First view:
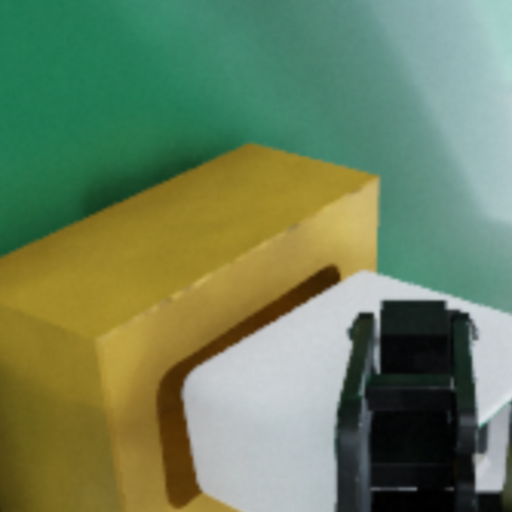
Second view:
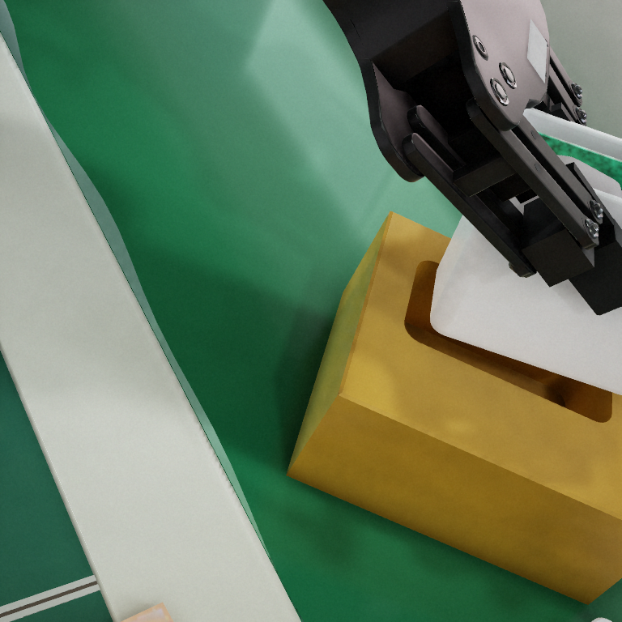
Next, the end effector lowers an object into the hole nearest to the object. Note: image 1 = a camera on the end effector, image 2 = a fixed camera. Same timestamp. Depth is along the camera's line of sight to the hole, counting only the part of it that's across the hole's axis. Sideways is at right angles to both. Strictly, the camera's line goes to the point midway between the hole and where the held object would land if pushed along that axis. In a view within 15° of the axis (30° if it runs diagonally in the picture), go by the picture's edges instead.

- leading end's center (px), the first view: (286, 375)
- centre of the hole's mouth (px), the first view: (259, 380)
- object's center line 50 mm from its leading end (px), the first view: (481, 451)
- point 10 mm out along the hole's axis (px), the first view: (297, 394)
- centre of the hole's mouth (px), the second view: (512, 338)
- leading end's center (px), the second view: (532, 331)
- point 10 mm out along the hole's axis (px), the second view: (530, 316)
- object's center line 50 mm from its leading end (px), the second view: (616, 188)
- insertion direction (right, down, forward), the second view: [-0.35, 0.63, 0.69]
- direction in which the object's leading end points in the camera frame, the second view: [-0.27, 0.71, 0.65]
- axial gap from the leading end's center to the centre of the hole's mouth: 4.6 mm
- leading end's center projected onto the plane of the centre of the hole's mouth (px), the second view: (524, 341)
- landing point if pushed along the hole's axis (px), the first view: (269, 369)
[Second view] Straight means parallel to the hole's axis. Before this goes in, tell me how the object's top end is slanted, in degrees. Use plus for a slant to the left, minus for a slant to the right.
+7°
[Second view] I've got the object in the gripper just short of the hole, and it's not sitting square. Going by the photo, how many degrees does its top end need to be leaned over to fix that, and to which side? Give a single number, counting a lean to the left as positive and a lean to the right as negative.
-7°
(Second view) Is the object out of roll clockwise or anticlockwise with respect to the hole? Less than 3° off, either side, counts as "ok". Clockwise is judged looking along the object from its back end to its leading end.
ok
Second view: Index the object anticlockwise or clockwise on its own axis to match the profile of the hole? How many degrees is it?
clockwise, 1°
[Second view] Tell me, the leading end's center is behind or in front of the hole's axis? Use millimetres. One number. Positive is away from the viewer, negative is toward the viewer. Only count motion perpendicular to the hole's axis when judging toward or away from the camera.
2.2
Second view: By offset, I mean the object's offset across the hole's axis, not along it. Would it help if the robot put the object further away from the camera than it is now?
No
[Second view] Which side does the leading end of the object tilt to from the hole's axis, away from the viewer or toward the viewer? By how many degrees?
toward, 1°
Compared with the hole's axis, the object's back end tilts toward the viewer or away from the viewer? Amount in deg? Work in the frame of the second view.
away, 1°
